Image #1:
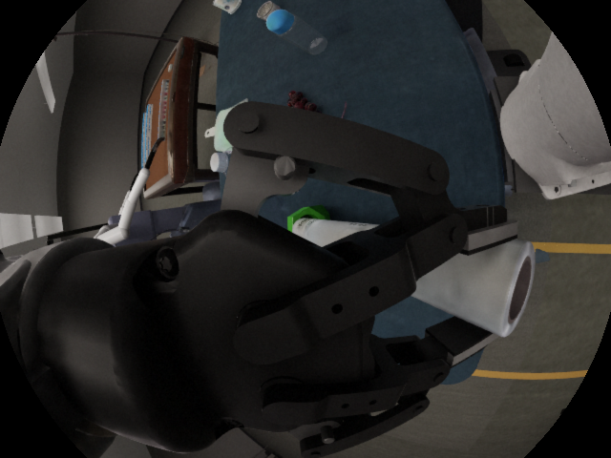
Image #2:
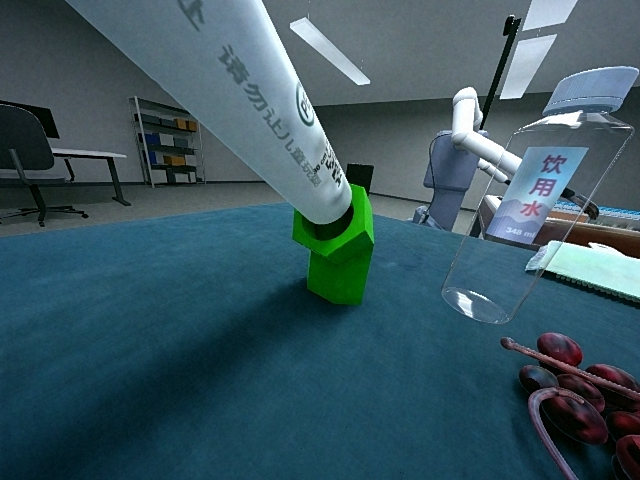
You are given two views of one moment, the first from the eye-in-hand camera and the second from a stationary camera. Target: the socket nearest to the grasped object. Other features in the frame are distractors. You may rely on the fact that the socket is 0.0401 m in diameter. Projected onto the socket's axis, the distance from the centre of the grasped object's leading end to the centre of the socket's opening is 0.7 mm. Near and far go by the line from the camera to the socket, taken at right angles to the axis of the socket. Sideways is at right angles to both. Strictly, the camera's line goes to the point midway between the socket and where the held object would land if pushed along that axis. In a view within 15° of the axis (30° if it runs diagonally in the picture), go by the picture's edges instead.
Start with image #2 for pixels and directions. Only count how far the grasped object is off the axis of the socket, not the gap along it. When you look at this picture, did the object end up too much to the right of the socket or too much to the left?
right
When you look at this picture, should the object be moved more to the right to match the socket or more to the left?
left
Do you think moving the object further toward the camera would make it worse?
No
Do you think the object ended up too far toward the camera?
No
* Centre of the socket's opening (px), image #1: [309, 226]
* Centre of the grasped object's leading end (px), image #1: [303, 230]
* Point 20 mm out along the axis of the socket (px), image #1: [313, 227]
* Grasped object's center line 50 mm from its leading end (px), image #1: [314, 233]
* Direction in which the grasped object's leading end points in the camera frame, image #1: [-0.28, -0.07, 0.96]
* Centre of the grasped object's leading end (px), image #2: [326, 200]
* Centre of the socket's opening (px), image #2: [326, 214]
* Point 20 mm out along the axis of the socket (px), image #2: [314, 201]
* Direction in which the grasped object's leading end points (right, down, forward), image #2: [0.39, 0.31, 0.86]
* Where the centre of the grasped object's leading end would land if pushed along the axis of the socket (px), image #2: [326, 200]
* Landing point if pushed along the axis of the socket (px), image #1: [303, 230]
